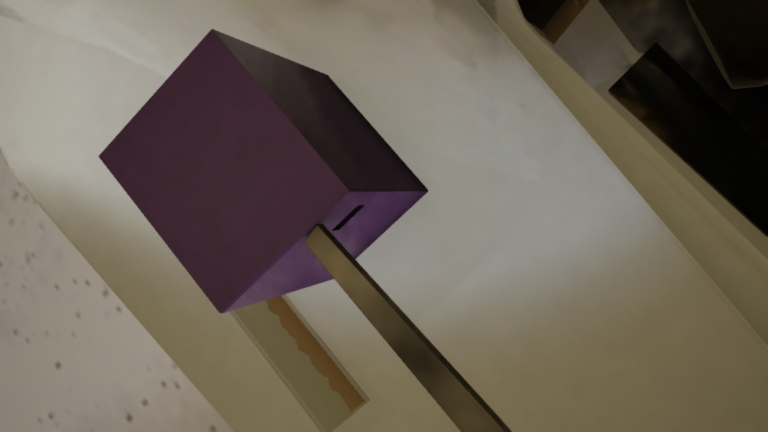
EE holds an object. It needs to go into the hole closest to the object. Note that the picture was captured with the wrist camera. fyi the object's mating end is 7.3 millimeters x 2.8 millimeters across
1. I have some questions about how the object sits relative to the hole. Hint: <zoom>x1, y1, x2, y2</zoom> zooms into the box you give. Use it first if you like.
<zoom>210, 160, 410, 360</zoom>
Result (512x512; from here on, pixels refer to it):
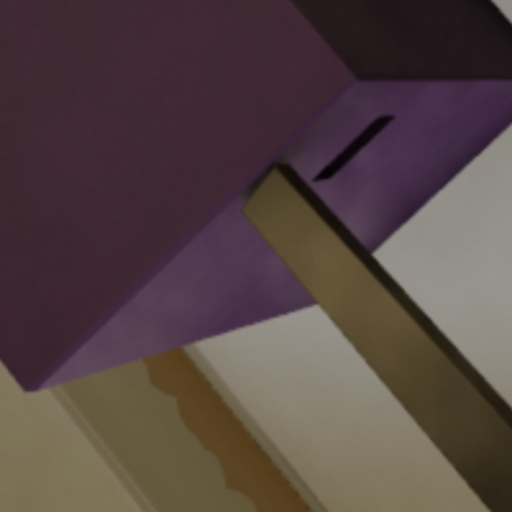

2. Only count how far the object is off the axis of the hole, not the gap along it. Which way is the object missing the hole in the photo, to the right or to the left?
It's missing it to the left.

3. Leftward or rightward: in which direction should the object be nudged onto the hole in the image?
Rightward

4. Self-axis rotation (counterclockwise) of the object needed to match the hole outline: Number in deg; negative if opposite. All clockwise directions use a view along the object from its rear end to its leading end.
-7

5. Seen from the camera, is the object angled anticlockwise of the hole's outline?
Yes

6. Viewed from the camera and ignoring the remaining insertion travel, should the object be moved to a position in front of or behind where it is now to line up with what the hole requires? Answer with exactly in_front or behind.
behind

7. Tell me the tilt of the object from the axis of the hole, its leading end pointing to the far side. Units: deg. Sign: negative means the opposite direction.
11

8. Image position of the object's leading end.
(264, 187)

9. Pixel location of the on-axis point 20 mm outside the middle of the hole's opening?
(478, 297)

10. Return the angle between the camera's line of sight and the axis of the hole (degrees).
78 degrees

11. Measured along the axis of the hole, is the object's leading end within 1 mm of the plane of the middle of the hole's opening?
Yes

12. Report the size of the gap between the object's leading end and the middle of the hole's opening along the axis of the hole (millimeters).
0.8 mm

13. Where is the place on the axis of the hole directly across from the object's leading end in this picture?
(358, 154)

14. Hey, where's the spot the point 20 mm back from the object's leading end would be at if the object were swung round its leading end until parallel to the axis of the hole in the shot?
(399, 350)

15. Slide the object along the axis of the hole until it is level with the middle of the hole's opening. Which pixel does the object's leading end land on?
(259, 180)
